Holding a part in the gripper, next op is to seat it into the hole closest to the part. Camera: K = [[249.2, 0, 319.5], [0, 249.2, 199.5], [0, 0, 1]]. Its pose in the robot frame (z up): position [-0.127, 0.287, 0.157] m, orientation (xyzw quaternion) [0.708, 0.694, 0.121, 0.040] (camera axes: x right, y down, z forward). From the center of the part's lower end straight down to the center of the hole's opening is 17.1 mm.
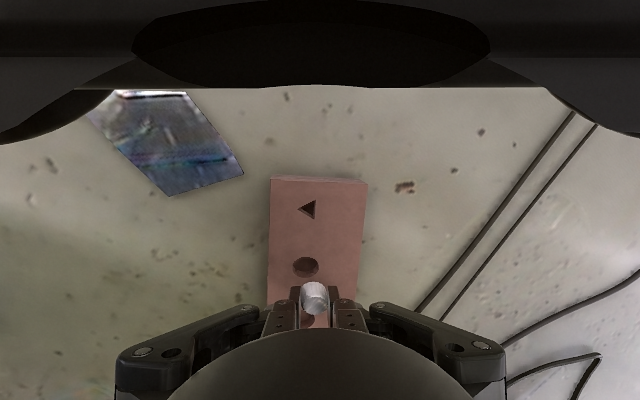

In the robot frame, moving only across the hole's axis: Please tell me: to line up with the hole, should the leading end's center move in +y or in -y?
-y
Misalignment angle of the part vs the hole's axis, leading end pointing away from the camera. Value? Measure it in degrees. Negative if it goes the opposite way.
2.4
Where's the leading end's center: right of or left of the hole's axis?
Right
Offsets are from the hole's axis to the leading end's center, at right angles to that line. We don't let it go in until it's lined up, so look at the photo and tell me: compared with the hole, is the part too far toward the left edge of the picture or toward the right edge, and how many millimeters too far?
Toward the right edge, 2.9 mm
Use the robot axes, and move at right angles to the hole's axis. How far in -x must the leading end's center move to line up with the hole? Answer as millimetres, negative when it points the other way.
10.0
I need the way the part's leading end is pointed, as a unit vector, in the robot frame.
[0.04, 0.00, -1.00]
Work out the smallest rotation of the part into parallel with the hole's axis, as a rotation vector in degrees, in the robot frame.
[0, 2, 0]
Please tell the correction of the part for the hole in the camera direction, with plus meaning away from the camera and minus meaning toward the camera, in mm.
-10.4 mm
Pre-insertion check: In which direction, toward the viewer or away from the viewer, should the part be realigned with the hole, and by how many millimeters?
Toward the viewer, 10.4 mm
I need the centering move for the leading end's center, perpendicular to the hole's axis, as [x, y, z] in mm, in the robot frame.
[-10.0, -3.9, 0.0]
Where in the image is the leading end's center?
[312, 292]
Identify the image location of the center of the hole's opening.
[305, 267]
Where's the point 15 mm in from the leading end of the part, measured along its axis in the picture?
[314, 304]
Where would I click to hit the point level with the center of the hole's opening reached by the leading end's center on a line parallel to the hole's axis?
[310, 279]
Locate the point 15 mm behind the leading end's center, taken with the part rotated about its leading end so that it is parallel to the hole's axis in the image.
[314, 305]
